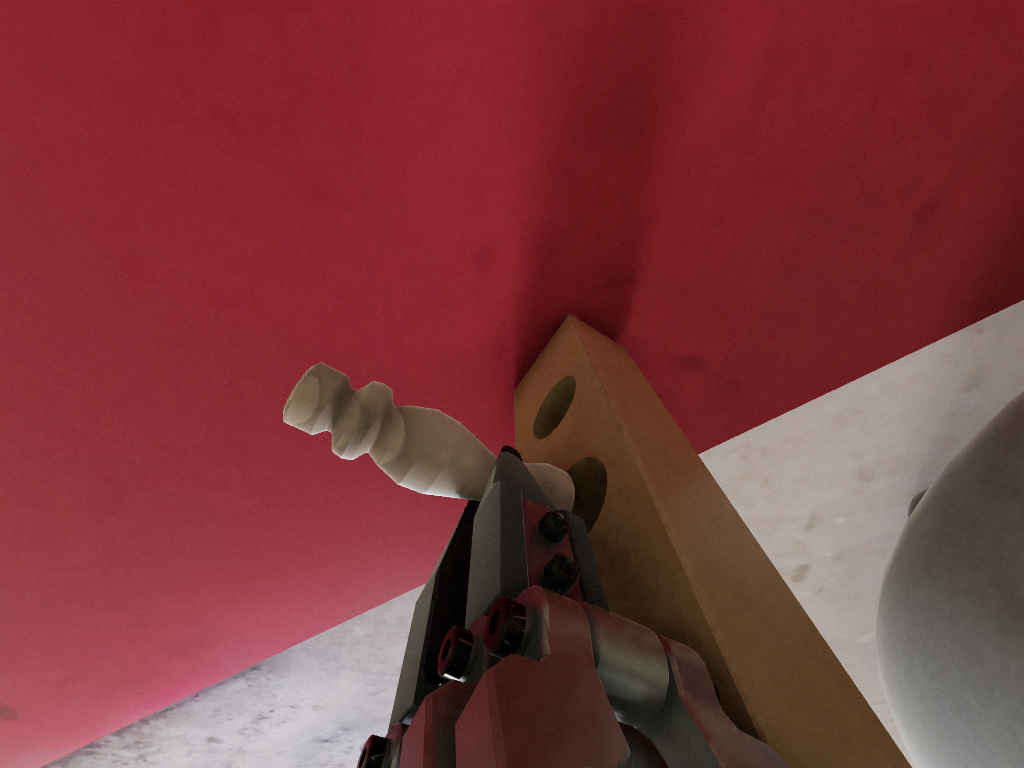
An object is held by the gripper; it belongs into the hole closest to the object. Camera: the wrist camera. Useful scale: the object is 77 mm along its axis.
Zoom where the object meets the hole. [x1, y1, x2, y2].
[310, 270, 730, 690]
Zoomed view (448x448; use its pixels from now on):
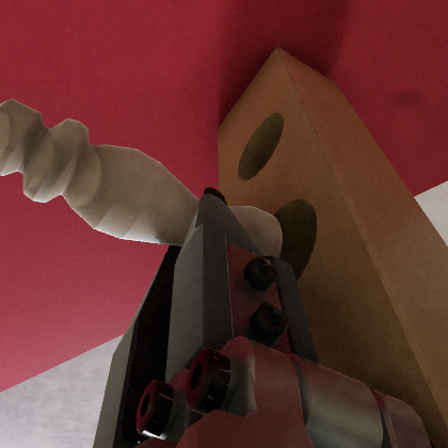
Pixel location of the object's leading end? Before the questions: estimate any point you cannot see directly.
(260, 256)
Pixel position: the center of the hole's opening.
(280, 248)
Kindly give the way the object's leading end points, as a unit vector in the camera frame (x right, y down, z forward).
[0.84, 0.49, 0.25]
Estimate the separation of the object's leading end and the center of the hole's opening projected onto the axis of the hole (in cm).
0.11 cm
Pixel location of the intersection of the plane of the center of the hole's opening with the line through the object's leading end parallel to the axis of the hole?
(263, 258)
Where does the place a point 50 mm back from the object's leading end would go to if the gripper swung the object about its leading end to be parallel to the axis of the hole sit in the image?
(93, 177)
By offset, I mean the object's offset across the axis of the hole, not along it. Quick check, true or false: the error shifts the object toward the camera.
False
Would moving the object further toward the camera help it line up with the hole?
Yes
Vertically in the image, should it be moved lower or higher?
Higher
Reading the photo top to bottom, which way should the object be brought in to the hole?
Toward the top
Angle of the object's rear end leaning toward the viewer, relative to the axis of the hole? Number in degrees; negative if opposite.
0
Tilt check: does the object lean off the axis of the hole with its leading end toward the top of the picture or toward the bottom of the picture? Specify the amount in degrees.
Down, 1 degree
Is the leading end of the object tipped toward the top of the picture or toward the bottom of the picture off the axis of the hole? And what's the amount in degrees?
Down, 1 degree
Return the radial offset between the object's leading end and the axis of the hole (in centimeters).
0.77 cm
